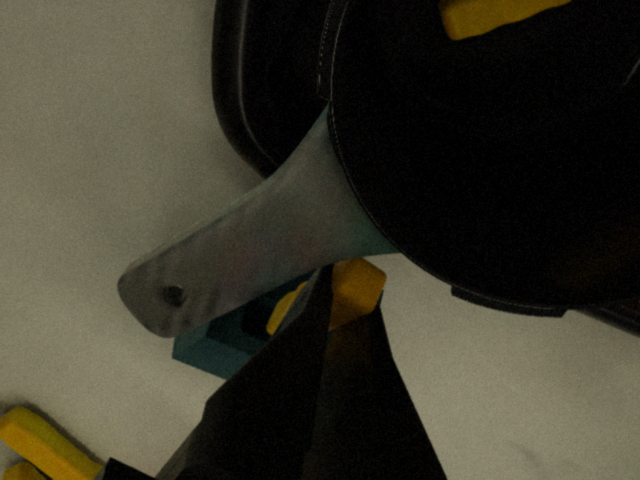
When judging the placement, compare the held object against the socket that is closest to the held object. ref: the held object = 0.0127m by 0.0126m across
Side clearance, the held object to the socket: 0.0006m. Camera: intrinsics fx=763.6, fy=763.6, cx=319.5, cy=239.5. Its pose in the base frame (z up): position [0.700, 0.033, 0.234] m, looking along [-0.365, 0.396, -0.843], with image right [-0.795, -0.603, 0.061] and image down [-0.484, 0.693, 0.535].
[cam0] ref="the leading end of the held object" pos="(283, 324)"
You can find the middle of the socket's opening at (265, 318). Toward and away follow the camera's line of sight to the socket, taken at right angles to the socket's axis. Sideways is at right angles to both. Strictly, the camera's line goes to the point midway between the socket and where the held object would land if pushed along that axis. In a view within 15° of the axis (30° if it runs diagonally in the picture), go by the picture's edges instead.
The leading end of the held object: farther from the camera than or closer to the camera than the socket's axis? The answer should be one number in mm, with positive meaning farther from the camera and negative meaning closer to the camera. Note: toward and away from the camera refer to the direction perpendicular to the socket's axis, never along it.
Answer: 3.5

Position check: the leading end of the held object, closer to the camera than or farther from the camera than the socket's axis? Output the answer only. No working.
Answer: Farther

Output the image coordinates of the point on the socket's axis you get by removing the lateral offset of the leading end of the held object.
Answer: (267, 316)

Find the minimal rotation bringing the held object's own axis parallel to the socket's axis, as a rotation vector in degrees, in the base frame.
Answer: [0, 0, 0]

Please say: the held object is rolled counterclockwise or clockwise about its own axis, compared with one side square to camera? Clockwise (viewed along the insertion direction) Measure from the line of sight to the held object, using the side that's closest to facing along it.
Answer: Counterclockwise

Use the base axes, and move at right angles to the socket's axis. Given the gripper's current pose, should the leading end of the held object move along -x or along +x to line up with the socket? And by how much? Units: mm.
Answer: +x, 5.8 mm

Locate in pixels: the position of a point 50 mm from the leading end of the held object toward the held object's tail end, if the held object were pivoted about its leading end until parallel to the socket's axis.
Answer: (360, 282)

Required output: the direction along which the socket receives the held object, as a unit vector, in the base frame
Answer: [-0.11, 0.81, -0.58]

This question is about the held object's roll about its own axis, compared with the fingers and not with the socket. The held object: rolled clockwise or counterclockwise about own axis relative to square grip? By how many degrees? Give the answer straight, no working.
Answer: Clockwise, 2°

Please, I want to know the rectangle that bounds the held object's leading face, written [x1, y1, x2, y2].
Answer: [262, 300, 304, 348]

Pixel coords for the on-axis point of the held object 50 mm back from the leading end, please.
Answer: (359, 283)

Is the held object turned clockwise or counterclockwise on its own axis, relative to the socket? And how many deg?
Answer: Clockwise, 8°

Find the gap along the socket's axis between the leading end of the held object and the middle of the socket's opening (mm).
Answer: 2.0 mm

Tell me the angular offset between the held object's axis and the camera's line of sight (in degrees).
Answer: 26°

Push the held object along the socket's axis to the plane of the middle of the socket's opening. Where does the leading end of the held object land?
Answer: (281, 325)
